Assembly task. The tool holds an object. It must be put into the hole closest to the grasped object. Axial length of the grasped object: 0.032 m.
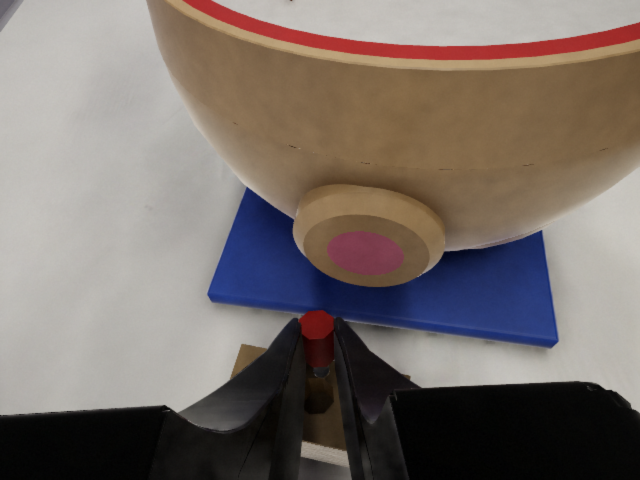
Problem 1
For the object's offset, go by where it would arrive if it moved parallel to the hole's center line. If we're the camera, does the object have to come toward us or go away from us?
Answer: toward us

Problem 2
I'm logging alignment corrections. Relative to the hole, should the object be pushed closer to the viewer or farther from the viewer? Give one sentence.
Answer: It should be pushed closer to the viewer.

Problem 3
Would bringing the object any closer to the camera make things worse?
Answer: No

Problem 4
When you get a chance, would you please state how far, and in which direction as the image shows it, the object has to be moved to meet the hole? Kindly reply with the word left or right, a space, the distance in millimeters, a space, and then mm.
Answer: left 3.7 mm

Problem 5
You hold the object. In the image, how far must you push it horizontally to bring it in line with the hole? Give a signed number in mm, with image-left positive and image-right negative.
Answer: +3.7 mm

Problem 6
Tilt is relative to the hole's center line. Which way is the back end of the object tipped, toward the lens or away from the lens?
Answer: Away from the lens

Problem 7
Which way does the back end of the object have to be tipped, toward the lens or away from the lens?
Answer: Toward the lens
